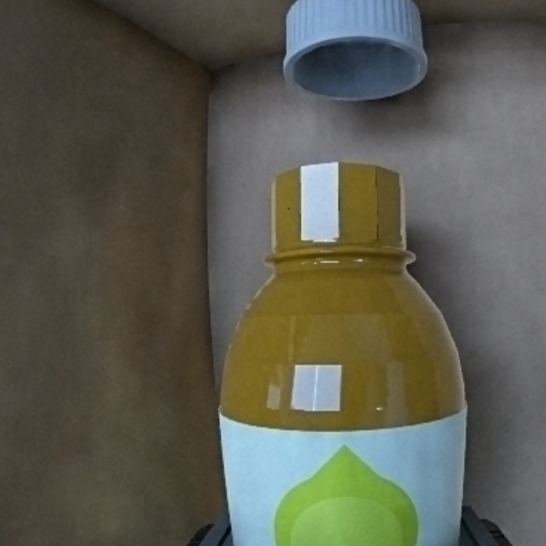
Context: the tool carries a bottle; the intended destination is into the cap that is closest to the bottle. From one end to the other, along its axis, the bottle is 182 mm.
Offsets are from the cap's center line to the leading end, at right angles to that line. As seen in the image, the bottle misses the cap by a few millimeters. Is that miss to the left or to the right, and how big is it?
To the left, 6 mm
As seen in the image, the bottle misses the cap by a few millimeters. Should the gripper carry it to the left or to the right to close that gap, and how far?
To the right, 6 mm
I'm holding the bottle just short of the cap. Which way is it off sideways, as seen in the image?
Left.
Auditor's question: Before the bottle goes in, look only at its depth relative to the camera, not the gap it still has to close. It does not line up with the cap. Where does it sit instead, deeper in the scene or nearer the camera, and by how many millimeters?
Nearer the camera, 3 mm
